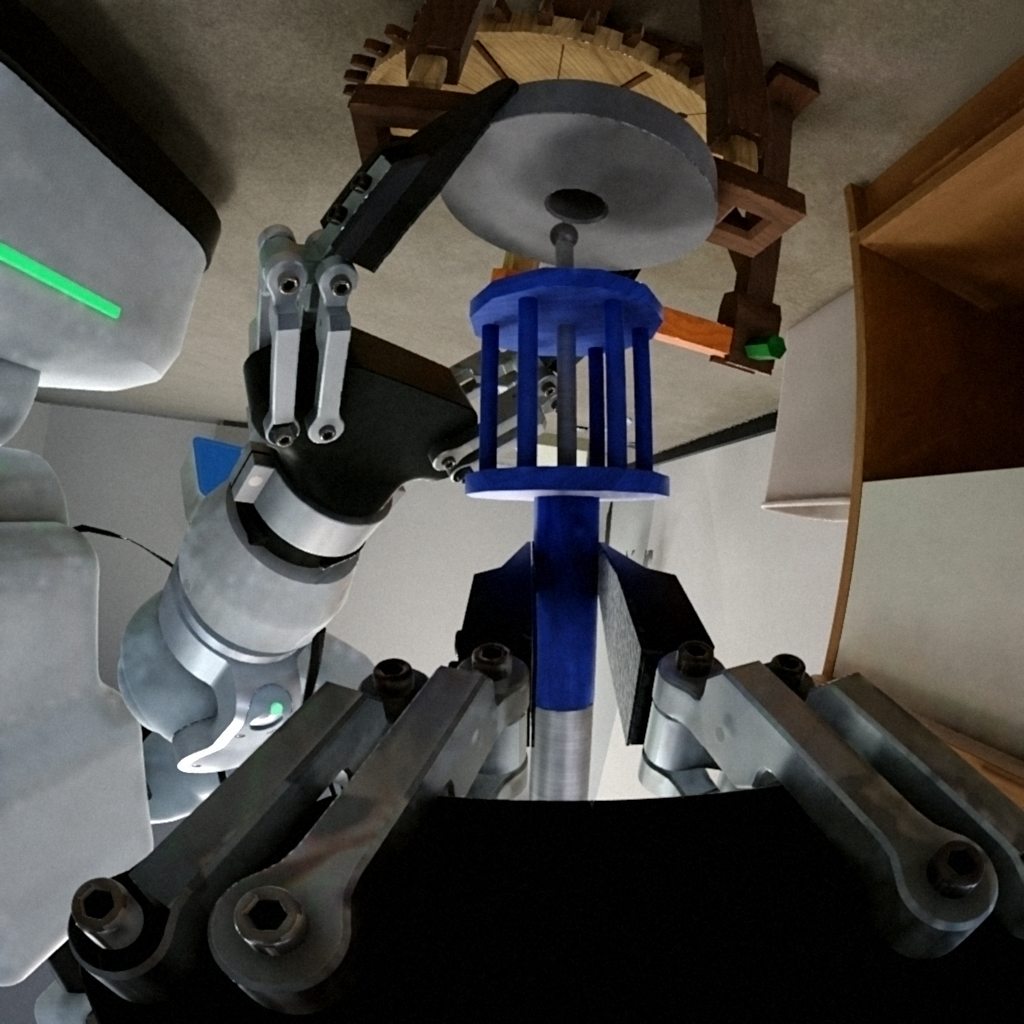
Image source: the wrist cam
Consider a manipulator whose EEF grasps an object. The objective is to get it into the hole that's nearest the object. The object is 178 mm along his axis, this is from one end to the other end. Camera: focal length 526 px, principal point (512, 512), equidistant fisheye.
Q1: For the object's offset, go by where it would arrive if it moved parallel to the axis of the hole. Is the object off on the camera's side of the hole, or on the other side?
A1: the camera's side

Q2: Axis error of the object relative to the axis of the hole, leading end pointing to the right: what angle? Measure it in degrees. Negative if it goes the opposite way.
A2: -8
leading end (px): (563, 224)
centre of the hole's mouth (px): (576, 207)
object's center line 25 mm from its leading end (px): (565, 303)
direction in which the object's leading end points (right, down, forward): [0.01, -1.00, 0.02]
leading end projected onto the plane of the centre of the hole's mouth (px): (567, 202)
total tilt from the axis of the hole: 8°
